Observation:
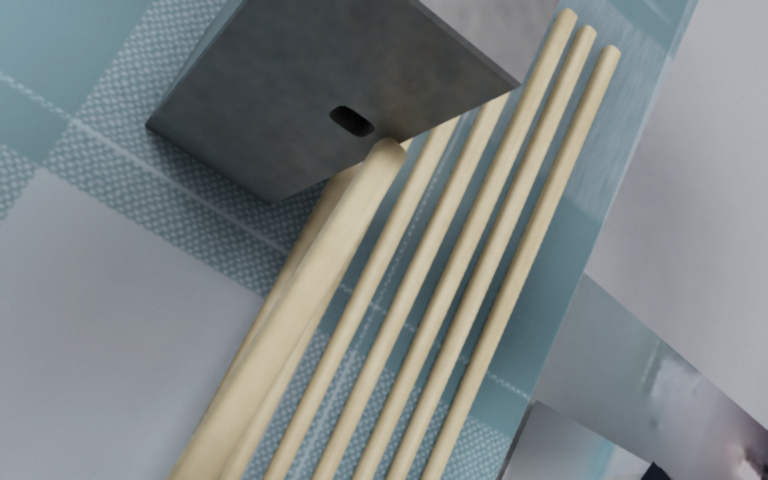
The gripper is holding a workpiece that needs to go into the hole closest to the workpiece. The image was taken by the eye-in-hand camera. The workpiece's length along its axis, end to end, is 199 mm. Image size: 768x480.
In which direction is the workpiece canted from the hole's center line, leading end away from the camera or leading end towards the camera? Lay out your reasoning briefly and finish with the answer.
If it were straight, the workpiece would be seen about 64° from end-on
It's seen about 49° from end-on
Its tail end leans 64 - 49 = 15° towards the camera, so its leading end points away from the camera
Final answer: Away

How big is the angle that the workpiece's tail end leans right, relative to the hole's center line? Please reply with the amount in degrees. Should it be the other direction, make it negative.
-4

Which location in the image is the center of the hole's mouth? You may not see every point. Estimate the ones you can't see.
(351, 121)

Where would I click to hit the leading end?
(391, 149)

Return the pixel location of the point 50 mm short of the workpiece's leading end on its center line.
(255, 373)

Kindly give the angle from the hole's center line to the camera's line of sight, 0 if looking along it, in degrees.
64 degrees

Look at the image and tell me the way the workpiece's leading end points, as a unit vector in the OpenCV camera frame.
[0.40, -0.72, 0.57]

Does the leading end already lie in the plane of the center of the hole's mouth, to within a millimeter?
Yes

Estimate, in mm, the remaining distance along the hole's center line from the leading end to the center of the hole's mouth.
1.0 mm

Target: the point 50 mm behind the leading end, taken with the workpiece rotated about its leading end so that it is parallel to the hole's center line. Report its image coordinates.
(264, 401)

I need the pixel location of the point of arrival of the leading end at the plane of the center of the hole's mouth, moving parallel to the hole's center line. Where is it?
(393, 145)
